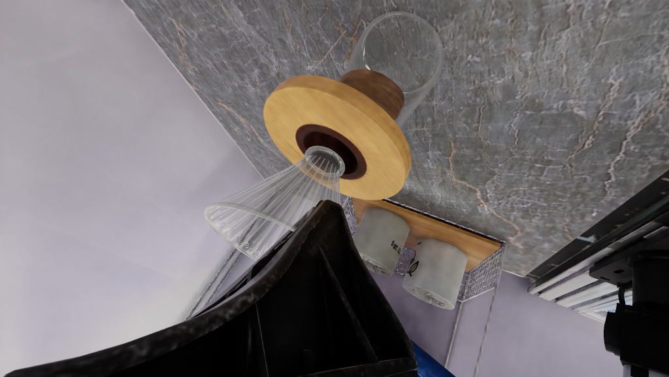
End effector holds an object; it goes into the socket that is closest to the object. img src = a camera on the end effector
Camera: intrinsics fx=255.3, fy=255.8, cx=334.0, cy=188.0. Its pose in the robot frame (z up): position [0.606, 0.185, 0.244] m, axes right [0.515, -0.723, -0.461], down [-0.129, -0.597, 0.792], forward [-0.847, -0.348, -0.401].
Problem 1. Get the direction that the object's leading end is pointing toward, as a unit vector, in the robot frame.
[-0.17, 0.01, -0.98]
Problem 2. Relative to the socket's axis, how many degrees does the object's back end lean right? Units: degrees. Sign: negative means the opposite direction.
3
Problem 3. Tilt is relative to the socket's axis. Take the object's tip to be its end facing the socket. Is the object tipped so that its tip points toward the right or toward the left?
Its tip points toward the left.
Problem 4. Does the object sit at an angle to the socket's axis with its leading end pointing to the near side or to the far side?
Far side
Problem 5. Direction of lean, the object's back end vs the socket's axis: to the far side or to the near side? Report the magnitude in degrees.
Near side, 9°
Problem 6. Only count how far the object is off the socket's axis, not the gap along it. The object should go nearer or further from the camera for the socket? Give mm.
Nearer, 3.7 mm.
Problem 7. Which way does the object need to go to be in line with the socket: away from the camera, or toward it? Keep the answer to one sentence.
It needs to go toward the camera.
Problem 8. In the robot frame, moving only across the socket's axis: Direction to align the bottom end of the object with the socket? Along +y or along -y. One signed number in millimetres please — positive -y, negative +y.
-0.8
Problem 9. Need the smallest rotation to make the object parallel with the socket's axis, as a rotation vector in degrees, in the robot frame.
[0, -10, 0]
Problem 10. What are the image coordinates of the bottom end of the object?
x=325, y=161
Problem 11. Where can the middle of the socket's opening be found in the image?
x=329, y=154
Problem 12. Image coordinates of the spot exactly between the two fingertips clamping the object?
x=312, y=204
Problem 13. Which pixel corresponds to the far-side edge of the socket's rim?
x=322, y=166
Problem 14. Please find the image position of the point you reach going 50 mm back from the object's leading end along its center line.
x=297, y=213
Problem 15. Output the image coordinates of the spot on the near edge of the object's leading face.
x=332, y=149
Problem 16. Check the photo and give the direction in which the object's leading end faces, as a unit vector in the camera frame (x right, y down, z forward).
[0.36, -0.76, 0.54]
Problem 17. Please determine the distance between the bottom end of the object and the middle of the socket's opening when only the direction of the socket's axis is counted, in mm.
5.1 mm
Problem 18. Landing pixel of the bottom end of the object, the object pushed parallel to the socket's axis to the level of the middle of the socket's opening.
x=328, y=156
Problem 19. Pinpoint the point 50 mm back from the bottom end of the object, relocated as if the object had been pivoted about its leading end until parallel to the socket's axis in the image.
x=291, y=214
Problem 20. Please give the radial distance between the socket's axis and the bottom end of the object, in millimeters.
3.7 mm
